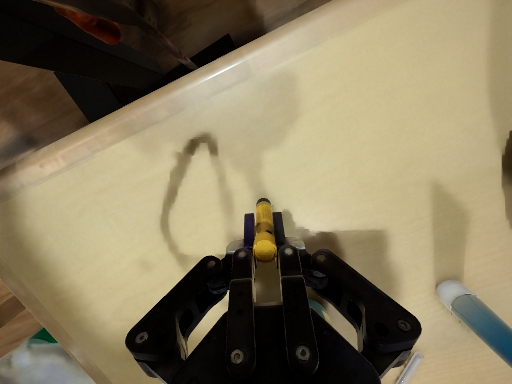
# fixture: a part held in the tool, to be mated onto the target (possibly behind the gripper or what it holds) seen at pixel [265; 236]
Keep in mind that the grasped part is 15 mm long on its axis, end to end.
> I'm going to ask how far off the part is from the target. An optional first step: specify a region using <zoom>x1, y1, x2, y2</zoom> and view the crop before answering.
<zoom>200, 190, 300, 290</zoom>
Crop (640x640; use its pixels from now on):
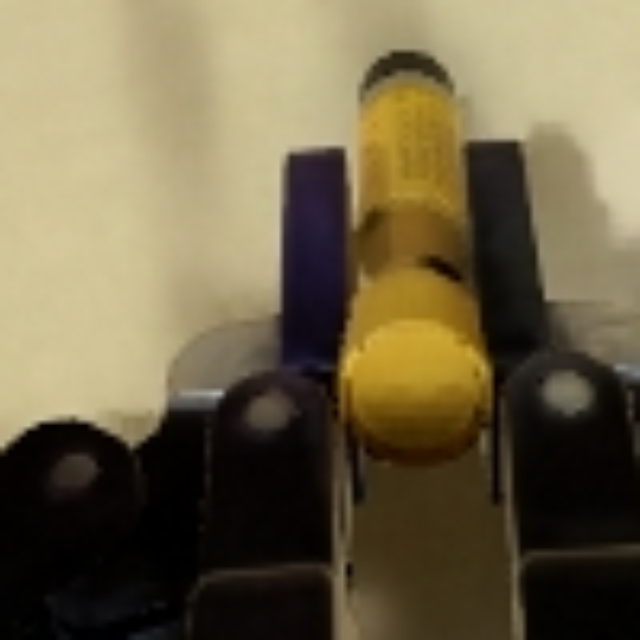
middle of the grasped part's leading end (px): x=413, y=337
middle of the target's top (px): x=419, y=299
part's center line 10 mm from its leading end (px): x=414, y=374
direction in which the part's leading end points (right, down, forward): [0.03, -0.17, 0.99]
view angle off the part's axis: 22°
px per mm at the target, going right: 8.7
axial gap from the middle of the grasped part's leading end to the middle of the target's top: 13.6 mm
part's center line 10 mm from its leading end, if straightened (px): x=415, y=388
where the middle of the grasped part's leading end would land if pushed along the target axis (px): x=410, y=276
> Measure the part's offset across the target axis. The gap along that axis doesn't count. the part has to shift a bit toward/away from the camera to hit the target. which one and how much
away, 3.1 mm
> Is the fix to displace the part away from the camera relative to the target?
Yes
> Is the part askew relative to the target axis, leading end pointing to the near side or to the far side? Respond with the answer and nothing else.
far side
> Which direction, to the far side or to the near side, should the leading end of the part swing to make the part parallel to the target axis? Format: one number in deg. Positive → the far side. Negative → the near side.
-9
